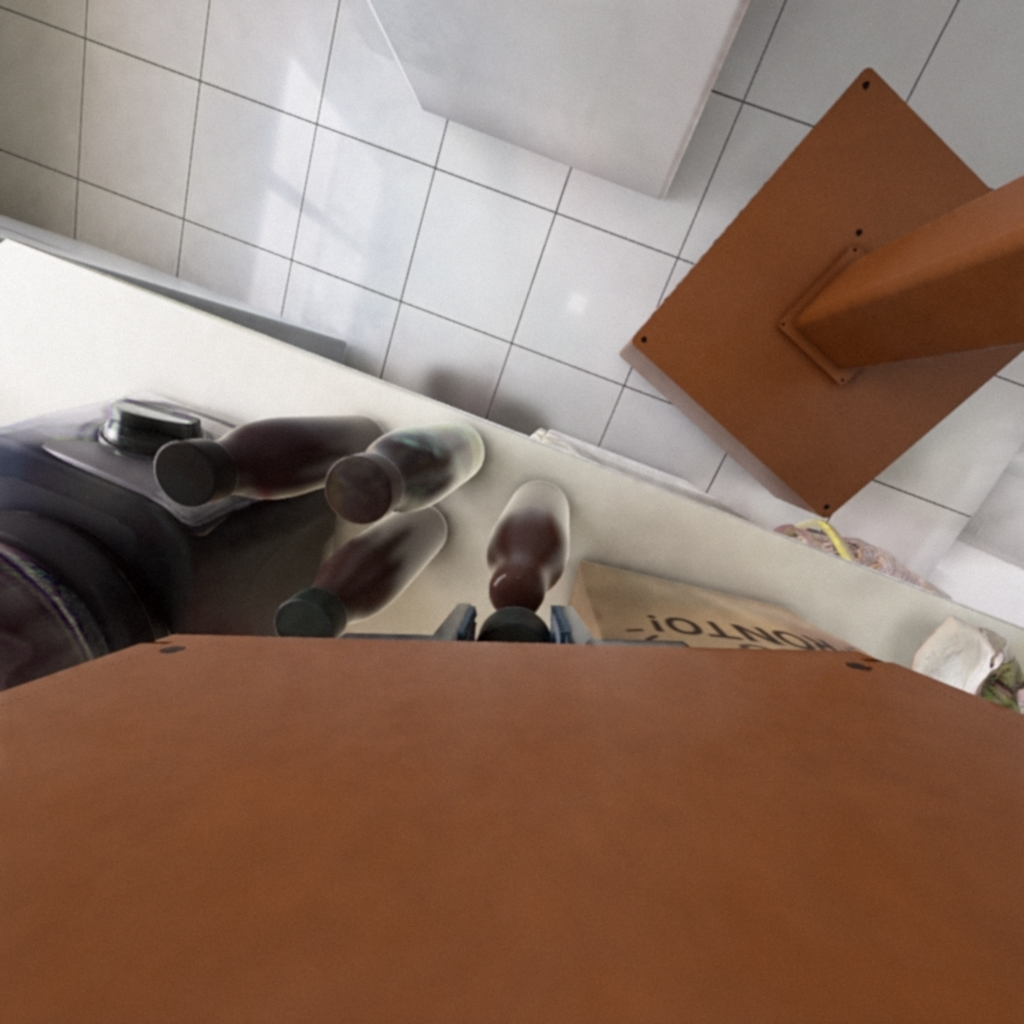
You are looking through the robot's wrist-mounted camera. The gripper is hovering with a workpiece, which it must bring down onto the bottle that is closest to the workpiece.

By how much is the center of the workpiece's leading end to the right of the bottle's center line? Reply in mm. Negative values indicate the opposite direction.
4
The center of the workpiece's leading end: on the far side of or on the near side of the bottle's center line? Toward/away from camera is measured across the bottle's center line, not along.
far side
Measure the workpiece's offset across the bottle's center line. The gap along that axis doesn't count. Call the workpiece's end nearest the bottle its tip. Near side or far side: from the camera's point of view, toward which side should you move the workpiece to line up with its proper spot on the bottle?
Near side
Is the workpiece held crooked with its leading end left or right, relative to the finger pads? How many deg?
Can't tell exactly from this view: probably between 32° left and 21° right. A closer look or another angle would help.
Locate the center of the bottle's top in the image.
[514, 598]
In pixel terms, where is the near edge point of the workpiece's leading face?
[523, 607]
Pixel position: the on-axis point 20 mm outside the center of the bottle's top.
[509, 619]
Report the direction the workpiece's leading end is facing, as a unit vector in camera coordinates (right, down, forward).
[0.11, -0.23, 0.97]
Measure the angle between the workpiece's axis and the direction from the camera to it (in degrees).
31
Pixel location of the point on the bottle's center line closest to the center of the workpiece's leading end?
[510, 613]
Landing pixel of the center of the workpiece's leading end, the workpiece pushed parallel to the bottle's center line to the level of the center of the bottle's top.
[518, 623]
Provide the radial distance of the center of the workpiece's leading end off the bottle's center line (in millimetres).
13
